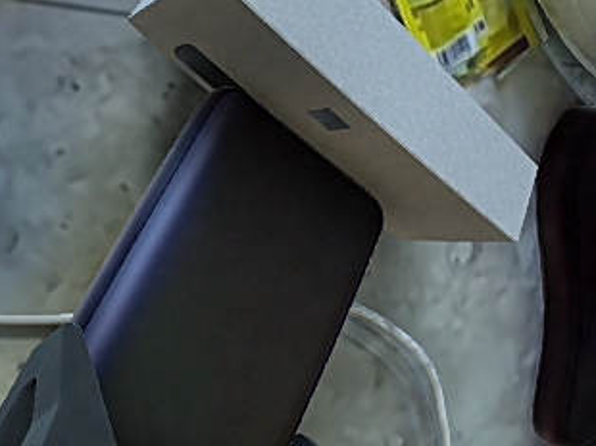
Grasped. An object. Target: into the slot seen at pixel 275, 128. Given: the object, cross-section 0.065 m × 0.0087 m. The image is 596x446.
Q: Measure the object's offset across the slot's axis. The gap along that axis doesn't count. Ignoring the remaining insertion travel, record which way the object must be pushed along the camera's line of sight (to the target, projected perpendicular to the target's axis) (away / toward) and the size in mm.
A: Toward, 2.3 mm
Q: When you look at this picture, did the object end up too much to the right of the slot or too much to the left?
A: right
